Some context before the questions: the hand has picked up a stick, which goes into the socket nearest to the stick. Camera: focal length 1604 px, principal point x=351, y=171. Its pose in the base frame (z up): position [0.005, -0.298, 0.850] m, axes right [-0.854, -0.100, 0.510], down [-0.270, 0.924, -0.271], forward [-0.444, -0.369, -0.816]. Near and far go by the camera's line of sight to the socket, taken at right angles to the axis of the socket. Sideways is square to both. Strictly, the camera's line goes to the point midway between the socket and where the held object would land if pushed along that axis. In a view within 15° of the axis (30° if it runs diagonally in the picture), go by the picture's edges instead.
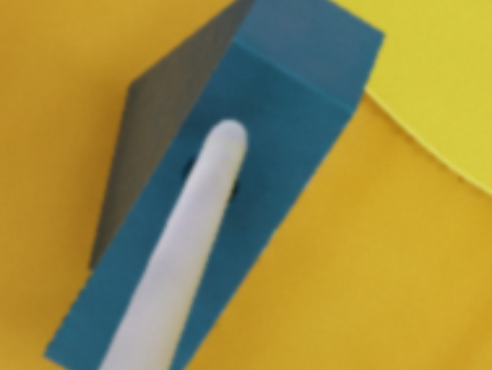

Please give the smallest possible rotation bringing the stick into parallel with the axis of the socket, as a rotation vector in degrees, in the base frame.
[-1, 2, -2]
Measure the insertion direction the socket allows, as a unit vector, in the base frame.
[-0.41, -0.74, -0.53]
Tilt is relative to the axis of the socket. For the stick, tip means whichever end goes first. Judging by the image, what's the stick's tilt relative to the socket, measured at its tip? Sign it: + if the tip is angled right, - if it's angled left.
-3°
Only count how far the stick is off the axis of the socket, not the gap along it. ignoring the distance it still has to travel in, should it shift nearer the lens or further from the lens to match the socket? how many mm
further from the lens, 8.9 mm
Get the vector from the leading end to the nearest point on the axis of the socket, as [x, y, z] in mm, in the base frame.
[-0.7, 5.4, -7.0]
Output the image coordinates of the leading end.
x=231, y=131
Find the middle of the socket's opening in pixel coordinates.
x=210, y=181
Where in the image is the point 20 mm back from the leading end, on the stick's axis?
x=201, y=204
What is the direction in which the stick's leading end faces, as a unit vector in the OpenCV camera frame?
[0.10, -0.44, 0.89]
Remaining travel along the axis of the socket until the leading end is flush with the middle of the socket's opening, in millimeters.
1.9 mm
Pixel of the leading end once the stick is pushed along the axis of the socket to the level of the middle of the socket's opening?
x=235, y=125
